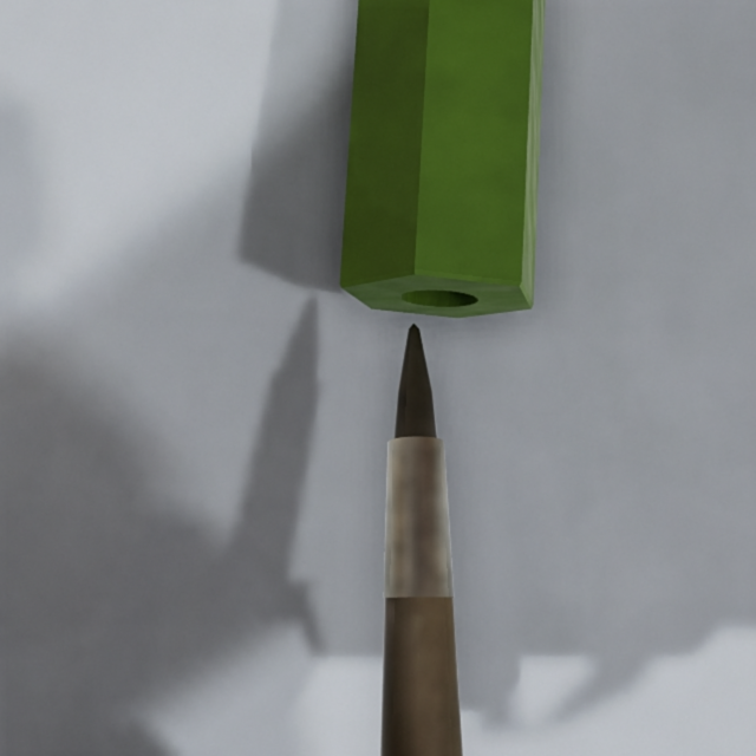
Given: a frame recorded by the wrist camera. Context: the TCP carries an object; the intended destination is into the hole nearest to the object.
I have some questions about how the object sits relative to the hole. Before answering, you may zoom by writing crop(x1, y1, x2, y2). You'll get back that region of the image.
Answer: crop(230, 250, 490, 510)
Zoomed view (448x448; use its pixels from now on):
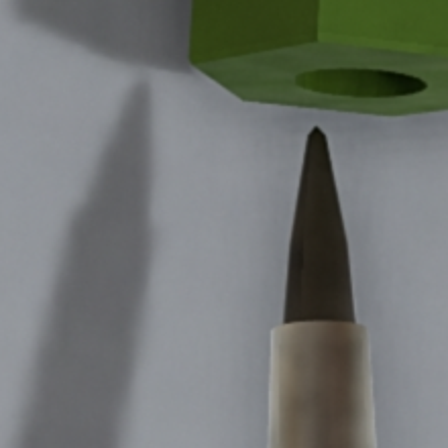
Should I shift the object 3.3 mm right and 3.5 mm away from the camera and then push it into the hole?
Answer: Not yet. That move goes the wrong way. Swing the object's back end 4° left and 9° away from the camera, pivoting on its leading end. Shift the object 3.3 mm right and 3.5 mm toward the camera. Then guide it straight in.
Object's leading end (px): (316,124)
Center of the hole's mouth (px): (359,83)
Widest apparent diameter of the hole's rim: 134 px
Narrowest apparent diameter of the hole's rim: 28 px
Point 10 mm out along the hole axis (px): (353,210)
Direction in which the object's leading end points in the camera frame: [-0.01, -0.96, 0.27]
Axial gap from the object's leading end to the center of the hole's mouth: 2.8 mm
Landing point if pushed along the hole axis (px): (318,90)
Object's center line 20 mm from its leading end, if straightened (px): (302,374)
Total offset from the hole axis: 4.8 mm
